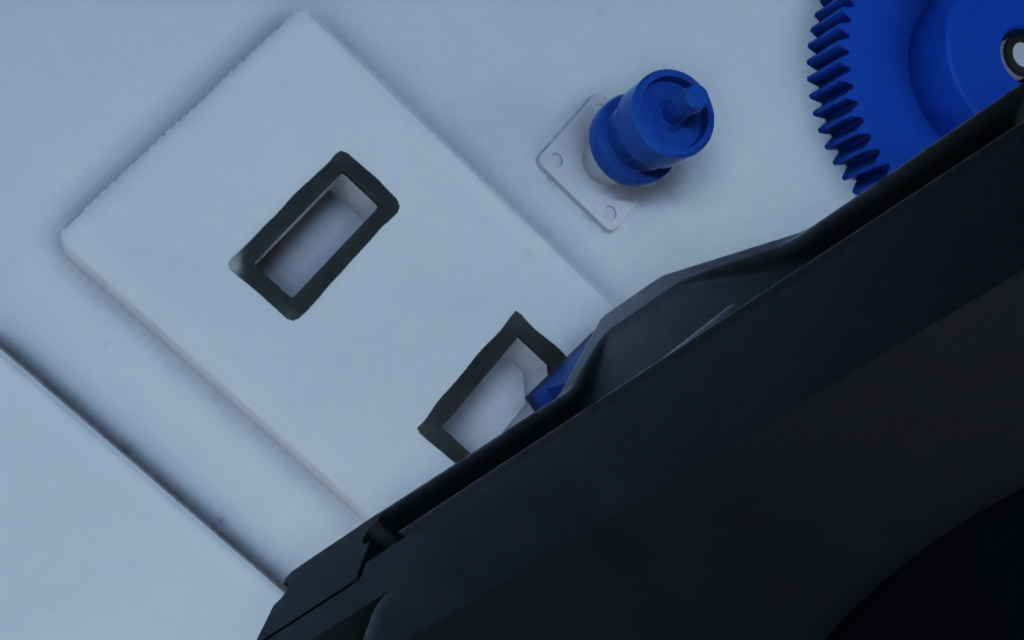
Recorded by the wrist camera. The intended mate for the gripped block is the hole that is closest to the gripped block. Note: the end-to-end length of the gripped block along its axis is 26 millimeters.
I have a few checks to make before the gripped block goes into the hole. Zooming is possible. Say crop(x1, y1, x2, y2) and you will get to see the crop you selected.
crop(430, 290, 770, 630)
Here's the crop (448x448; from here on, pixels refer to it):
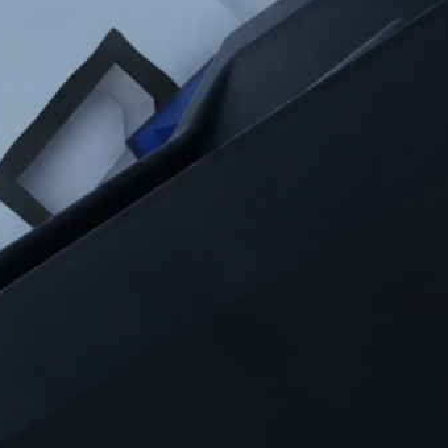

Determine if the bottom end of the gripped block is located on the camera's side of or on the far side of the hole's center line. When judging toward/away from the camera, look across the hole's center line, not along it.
Far side

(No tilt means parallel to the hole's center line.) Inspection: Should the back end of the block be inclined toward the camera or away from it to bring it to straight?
The back end should be inclined 11° toward the camera.

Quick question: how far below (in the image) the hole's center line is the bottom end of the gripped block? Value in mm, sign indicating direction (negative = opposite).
-0.2

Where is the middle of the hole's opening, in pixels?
(98, 150)

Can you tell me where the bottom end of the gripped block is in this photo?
(191, 124)

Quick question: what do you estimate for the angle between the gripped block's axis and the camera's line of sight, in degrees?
35 degrees

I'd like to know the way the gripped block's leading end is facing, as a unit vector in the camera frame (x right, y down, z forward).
[-0.52, 0.16, 0.84]

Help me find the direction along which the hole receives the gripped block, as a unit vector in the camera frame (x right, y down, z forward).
[-0.33, 0.15, 0.93]

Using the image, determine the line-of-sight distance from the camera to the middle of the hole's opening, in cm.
17.4 cm

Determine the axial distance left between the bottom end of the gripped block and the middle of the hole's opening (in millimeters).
4.3 mm

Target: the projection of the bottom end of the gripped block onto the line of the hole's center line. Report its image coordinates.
(111, 146)

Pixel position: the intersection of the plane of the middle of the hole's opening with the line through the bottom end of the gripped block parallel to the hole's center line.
(176, 127)

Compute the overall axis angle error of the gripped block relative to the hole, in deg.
12 degrees
